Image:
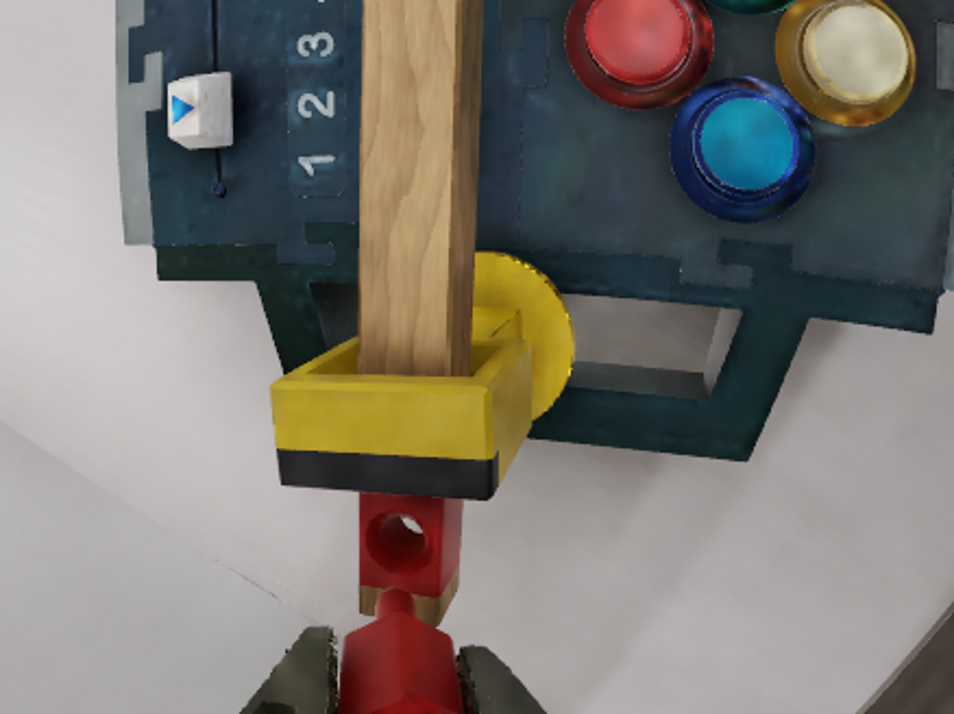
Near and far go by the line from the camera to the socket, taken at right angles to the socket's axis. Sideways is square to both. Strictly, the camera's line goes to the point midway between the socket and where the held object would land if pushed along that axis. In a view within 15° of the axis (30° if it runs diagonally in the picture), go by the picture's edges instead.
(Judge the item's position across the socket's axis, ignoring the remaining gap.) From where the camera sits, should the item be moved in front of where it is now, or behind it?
in front
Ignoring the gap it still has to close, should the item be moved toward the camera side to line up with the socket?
Yes
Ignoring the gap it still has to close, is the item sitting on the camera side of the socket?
No
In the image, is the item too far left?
No
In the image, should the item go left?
Yes
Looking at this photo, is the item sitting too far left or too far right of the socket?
It's sitting too far right.
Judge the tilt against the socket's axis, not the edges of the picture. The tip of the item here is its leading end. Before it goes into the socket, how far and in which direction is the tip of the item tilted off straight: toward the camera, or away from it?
11° away from the camera
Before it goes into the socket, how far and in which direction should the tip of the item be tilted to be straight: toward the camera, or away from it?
11° toward the camera
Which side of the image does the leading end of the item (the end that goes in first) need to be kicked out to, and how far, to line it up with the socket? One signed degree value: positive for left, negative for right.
-16°
